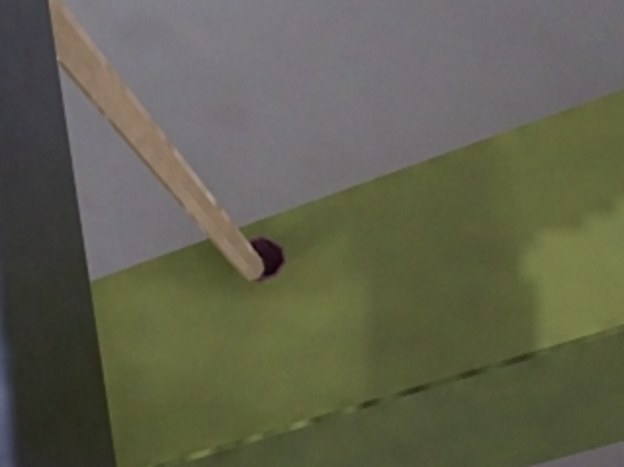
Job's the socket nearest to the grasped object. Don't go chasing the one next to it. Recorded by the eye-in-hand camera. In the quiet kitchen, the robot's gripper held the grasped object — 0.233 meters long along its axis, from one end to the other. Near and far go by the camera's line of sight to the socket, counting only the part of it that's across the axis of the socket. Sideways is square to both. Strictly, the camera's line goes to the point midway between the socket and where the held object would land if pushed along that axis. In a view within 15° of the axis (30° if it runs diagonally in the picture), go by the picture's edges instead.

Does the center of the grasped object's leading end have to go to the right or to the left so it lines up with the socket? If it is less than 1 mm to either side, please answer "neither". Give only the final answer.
Right
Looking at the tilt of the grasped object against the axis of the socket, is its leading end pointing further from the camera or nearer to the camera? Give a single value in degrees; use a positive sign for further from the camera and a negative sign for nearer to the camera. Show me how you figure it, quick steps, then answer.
Leading end at (251, 265)
50 mm back along its center line: (132, 119)
If it were straight, that would be at (110, 91)
The difference has a component of 32.6 px nearer to the camera
At about 4.23 px/mm, that's 32.6 / 4.23 = 7.7 mm
Its back end leans asin(7.7 / 50) = 9° that way, so its leading end points further from the camera
Final answer: +9
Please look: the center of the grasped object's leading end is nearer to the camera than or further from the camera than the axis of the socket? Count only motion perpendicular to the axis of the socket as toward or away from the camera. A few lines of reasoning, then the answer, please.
Leading end at (251, 265), socket at (264, 257)
Gap along the axis ≈ 1.4 mm
Pushed straight in, it lands at (255, 269)
Its miss has a component of 3.4 px nearer to the camera
Scale that way ≈ 4.58 px/mm
Offset = 3.4 / 4.58 = 0.7 mm
Final answer: Nearer
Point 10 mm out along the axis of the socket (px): (238, 225)
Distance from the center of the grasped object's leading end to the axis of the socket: 2.8 mm
